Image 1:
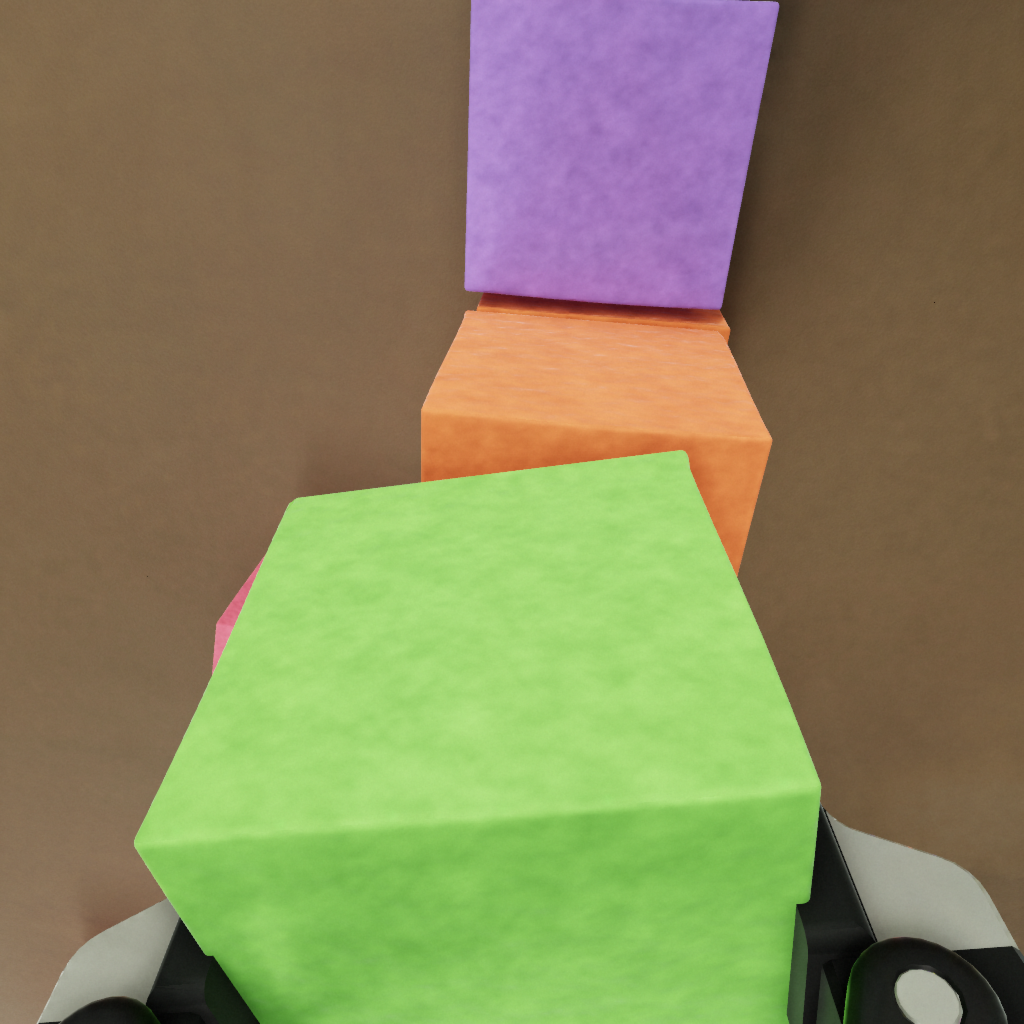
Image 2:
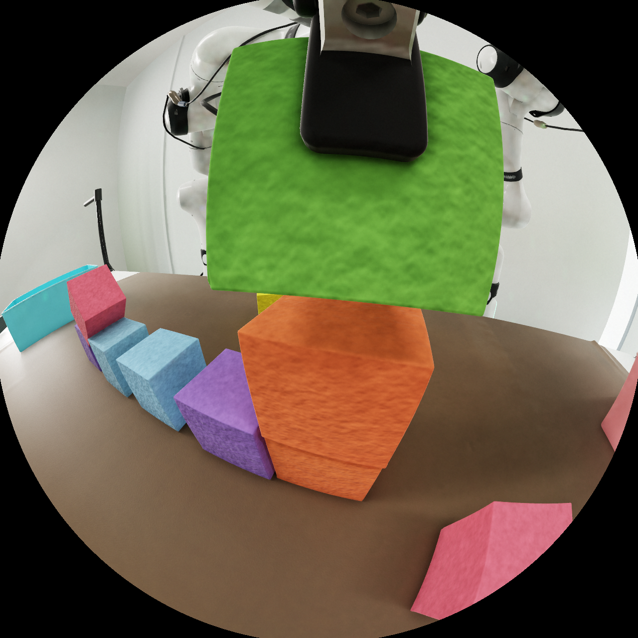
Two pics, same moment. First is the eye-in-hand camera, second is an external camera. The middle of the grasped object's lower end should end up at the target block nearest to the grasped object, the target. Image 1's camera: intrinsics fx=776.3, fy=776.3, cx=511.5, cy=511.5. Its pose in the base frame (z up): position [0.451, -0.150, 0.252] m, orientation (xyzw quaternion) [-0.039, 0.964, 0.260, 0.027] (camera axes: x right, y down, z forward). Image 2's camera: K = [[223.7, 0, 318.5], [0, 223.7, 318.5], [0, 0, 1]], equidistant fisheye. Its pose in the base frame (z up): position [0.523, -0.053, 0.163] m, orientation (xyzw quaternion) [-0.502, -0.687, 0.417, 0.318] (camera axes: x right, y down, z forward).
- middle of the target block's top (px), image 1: (577, 570)
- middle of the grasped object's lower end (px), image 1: (513, 624)
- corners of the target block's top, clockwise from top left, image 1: (418, 407), (776, 438), (707, 705), (417, 676)
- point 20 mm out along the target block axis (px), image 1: (577, 636)
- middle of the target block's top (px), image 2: (348, 307)
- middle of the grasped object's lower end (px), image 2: (348, 272)
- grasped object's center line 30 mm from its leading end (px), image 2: (356, 180)
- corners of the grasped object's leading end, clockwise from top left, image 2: (209, 291), (279, 254), (410, 267), (484, 318)
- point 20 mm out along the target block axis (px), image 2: (351, 257)
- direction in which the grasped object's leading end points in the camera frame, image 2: [-0.07, 0.92, 0.40]
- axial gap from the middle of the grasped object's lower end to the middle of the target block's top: 17.3 mm
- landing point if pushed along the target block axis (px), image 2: (344, 319)
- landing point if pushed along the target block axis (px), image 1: (520, 568)
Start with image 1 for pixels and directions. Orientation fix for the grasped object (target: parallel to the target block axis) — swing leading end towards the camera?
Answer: no
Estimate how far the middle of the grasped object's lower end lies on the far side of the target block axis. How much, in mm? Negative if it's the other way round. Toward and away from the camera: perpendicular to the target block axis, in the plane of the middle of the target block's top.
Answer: 0.3
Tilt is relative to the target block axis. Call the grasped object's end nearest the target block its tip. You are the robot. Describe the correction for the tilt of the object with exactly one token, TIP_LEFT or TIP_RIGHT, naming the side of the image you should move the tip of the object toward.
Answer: TIP_RIGHT
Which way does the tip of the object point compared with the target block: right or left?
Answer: Left
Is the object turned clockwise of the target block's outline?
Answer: No.
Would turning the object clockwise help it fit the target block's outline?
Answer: Yes.
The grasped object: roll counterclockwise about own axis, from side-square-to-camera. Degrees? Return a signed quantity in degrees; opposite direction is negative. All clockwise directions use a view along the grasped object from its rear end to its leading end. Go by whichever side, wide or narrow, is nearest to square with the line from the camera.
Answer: 8
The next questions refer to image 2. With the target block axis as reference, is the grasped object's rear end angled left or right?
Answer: right
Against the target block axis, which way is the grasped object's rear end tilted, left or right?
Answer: right
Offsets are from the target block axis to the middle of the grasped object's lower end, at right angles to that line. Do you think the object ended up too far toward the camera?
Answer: Yes
